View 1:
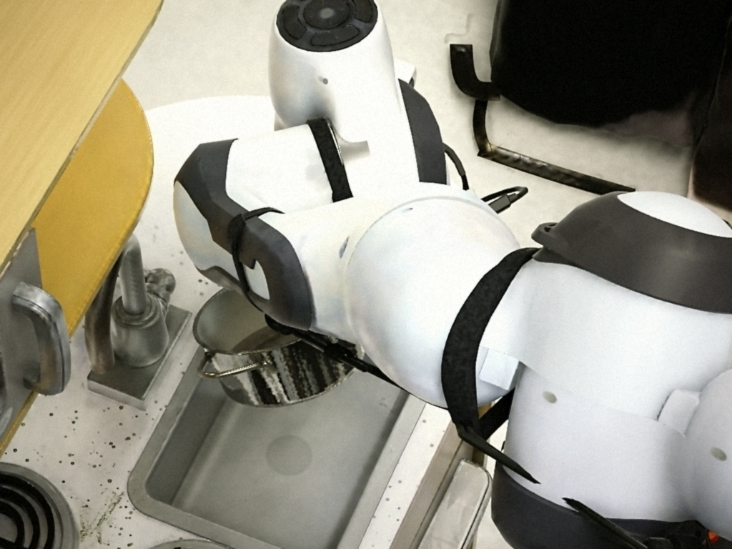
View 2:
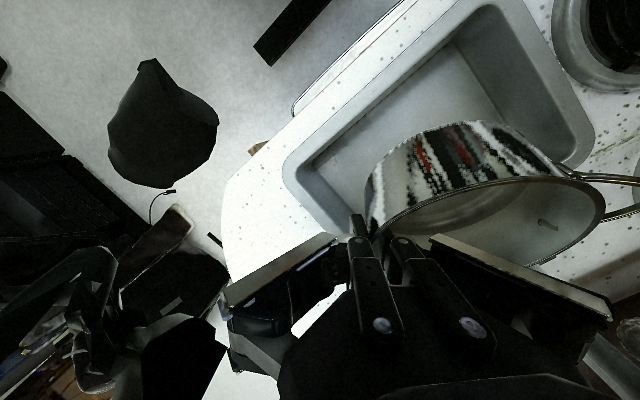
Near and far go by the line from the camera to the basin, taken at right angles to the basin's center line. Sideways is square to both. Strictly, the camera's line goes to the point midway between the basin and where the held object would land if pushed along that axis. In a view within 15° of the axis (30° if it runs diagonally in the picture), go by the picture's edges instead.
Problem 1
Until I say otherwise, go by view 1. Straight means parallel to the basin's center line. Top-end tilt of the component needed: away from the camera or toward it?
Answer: The top end needs tilting 27° toward the camera.

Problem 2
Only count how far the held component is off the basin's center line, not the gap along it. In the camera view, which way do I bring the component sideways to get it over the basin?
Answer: To the left

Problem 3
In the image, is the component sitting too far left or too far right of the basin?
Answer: Right

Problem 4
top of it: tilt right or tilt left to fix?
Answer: right

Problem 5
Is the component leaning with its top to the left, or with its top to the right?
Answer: Top to the left

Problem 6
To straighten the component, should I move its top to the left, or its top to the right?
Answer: Top to the right

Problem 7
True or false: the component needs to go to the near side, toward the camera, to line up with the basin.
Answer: True

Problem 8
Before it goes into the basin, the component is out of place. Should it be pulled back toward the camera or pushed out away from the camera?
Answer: Pulled back
